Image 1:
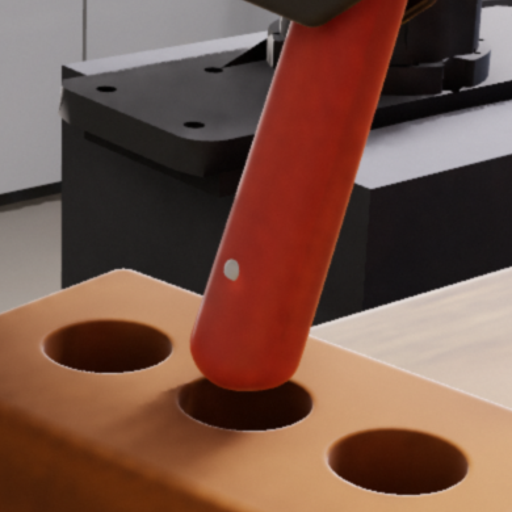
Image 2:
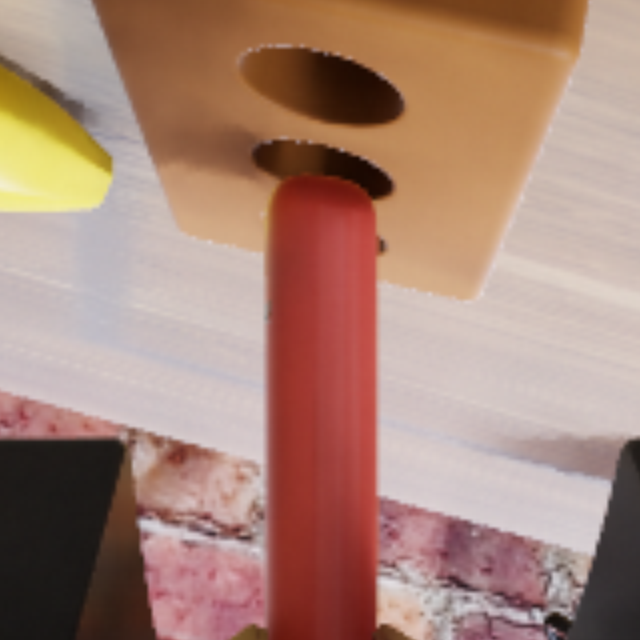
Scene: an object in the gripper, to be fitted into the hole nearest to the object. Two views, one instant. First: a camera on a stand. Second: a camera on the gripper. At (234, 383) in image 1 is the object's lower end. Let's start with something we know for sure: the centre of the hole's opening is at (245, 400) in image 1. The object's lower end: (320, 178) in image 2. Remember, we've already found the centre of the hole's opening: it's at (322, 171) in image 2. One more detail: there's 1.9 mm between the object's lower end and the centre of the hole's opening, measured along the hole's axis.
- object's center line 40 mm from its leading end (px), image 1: (296, 129)
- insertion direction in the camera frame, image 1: [-0.07, 0.92, 0.38]
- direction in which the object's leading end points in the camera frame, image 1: [-0.25, 0.92, 0.29]
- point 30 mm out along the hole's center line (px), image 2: (265, 386)
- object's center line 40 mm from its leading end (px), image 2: (296, 491)
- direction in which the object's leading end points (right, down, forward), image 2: [0.07, -0.94, 0.35]
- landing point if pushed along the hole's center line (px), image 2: (323, 165)
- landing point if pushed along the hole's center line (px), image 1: (234, 395)

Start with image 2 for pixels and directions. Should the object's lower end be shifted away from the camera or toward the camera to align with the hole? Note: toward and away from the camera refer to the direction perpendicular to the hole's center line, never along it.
away

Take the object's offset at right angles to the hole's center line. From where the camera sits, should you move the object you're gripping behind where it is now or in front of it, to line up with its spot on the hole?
Behind

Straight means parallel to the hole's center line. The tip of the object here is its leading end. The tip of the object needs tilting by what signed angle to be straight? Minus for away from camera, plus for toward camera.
-4.9°

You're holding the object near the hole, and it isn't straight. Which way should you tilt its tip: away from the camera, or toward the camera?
away

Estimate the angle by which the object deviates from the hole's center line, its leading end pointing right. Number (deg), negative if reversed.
-10.1

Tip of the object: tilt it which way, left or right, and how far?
10.1° to the right

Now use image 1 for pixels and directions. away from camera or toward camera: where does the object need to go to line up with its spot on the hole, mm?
toward camera, 1.7 mm

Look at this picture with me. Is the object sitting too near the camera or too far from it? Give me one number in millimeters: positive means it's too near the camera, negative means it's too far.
-1.7 mm
